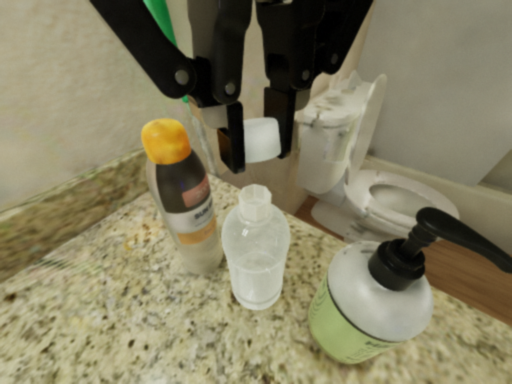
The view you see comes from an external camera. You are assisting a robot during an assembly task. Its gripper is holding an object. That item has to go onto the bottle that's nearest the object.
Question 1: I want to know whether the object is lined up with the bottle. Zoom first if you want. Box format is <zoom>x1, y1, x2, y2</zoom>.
<zoom>190, 110, 310, 230</zoom>
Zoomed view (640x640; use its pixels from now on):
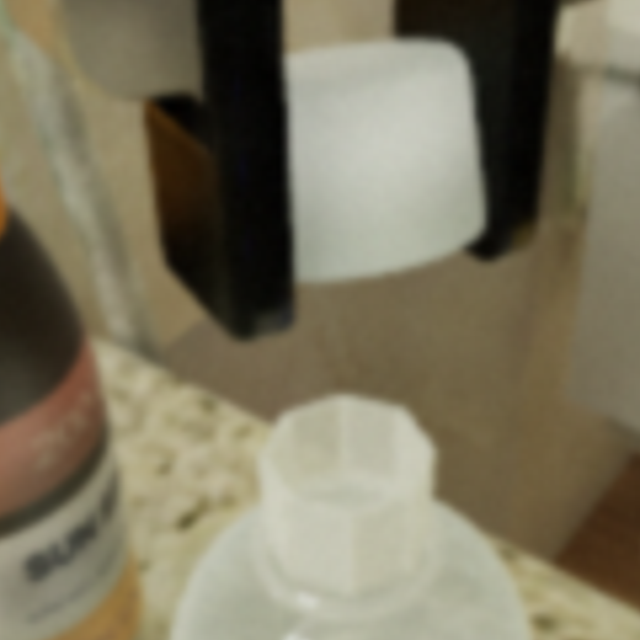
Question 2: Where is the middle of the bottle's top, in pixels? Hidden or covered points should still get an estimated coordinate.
(345, 452)
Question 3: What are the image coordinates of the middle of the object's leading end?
(357, 237)
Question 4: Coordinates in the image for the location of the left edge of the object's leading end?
(231, 255)
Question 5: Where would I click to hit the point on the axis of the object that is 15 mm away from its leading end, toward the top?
(338, 102)
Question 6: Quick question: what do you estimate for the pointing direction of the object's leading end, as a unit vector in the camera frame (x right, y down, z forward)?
[0.14, 0.88, 0.45]
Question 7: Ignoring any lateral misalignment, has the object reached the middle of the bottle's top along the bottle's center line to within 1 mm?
No
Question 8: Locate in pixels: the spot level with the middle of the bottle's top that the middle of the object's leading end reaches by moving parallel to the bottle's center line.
(360, 450)
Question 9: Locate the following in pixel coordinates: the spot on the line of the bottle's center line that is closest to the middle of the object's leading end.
(340, 239)
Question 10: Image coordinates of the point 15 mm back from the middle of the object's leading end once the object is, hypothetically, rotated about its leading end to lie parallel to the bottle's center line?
(356, 114)
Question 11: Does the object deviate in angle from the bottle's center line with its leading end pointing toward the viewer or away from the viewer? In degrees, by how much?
Toward, 17°
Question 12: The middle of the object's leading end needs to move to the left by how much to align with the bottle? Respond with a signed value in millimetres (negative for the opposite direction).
2
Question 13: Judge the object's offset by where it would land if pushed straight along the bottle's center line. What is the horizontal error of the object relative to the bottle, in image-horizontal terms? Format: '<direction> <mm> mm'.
right 2 mm
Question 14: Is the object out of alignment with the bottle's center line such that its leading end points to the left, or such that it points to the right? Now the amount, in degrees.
Right, 7°
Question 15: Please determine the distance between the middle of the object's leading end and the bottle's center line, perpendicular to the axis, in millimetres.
2 mm
